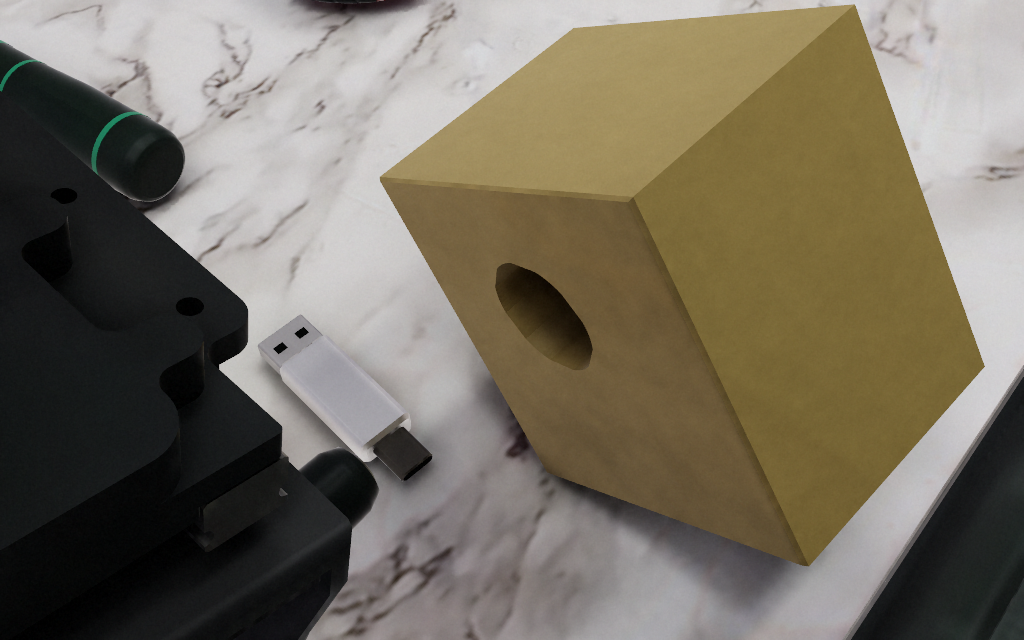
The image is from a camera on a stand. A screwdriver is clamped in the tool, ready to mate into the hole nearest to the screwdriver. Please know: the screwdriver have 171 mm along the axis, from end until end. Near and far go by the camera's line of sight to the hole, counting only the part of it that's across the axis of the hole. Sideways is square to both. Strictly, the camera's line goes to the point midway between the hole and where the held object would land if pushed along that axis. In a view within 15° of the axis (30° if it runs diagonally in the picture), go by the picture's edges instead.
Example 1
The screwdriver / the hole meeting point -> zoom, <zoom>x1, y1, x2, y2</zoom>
<zoom>290, 160, 740, 610</zoom>
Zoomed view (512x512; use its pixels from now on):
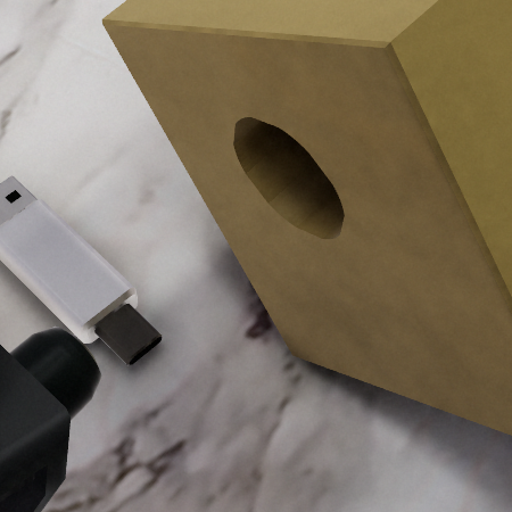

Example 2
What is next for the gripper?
Shift the screwdriver 1.3 mm toward the bottom of the picture and 3.1 mm to the far side. Then guide it straight in.
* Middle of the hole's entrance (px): (287, 179)
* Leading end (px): (82, 348)
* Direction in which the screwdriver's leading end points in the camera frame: [0.69, -0.62, 0.39]
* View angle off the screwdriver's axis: 76 deg
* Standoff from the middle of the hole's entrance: 41.2 mm
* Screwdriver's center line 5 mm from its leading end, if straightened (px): (55, 372)
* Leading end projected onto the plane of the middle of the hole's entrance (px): (288, 166)
